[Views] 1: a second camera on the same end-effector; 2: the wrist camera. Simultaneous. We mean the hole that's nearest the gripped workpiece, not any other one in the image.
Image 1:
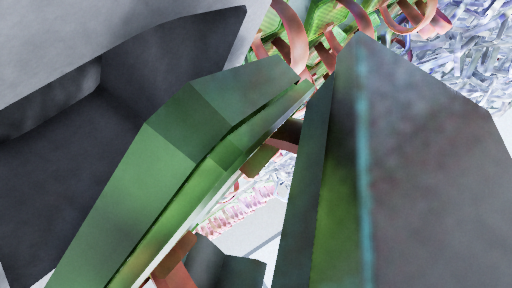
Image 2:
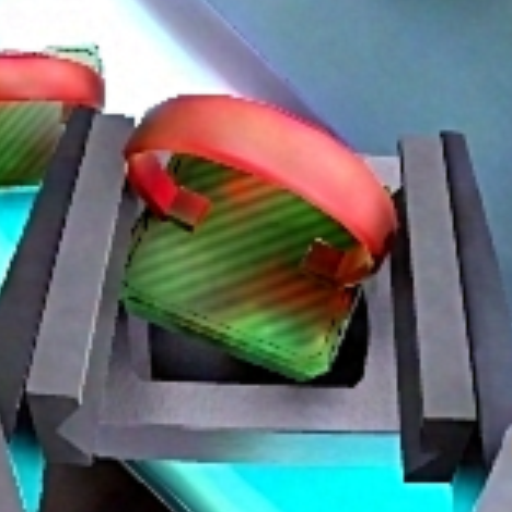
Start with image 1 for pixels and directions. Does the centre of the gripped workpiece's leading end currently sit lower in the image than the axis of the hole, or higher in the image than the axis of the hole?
Higher
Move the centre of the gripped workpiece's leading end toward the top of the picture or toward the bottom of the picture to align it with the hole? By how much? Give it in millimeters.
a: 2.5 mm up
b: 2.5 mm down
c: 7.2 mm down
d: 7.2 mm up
b
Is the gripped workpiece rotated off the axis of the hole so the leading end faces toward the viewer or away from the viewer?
Toward
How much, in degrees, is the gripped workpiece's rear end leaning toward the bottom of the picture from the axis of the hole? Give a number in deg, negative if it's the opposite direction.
+1
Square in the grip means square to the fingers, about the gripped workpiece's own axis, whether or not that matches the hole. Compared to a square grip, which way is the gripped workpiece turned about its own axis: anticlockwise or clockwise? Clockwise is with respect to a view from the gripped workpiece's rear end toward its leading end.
Clockwise
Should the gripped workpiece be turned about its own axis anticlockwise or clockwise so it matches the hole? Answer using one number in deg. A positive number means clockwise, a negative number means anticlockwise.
-20
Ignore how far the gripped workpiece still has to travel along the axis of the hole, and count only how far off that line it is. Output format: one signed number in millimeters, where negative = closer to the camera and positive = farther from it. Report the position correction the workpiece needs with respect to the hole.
-2.1
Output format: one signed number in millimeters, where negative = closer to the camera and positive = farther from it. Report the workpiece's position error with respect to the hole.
2.1
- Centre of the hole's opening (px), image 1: (130, 154)
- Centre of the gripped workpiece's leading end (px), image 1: (168, 166)
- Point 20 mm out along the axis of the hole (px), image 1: (223, 235)
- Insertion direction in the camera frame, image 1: [-0.77, -0.63, 0.11]
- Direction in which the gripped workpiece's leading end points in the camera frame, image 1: [-0.75, -0.66, 0.04]
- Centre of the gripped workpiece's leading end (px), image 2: (253, 257)
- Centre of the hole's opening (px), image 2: (251, 282)
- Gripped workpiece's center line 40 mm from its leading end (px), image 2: (258, 161)
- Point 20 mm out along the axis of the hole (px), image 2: (245, 244)
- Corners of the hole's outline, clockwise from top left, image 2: (137, 184), (377, 190), (377, 388), (117, 379)
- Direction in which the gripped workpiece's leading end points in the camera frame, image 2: [-0.11, 0.43, 0.89]
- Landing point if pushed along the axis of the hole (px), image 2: (254, 267)
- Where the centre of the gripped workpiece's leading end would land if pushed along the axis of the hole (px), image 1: (144, 146)
